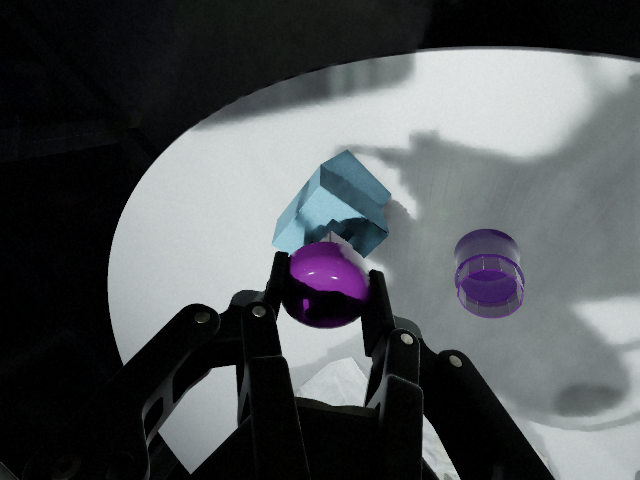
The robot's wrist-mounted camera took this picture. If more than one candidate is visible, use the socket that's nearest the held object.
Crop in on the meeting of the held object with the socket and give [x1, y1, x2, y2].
[210, 120, 420, 330]
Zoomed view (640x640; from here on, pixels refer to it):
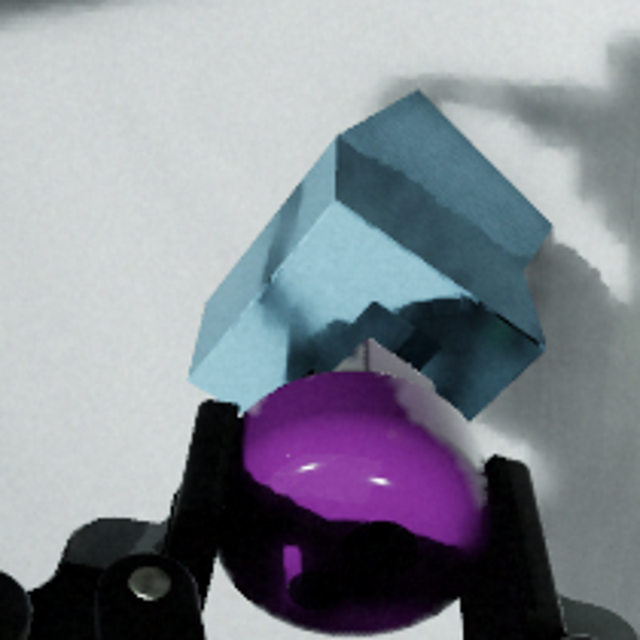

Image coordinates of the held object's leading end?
(352,406)

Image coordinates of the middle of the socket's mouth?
(363,372)

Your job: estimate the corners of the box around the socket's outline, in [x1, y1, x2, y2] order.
[286, 299, 443, 438]

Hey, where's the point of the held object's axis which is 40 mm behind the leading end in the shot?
(351,564)

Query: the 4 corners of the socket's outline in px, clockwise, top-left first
(373,299), (443,346), (354,438), (286,397)

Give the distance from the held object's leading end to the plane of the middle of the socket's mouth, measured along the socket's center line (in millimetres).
26.4 mm

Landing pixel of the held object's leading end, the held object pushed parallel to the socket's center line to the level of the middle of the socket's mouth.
(351,331)

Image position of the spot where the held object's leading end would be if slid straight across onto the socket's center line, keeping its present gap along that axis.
(365,449)

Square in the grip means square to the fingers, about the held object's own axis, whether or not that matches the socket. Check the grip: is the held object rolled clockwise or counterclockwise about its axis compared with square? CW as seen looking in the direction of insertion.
clockwise

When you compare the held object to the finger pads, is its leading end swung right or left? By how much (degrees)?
0°

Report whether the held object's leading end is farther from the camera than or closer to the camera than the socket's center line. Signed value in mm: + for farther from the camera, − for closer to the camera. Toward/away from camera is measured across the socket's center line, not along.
-10.2
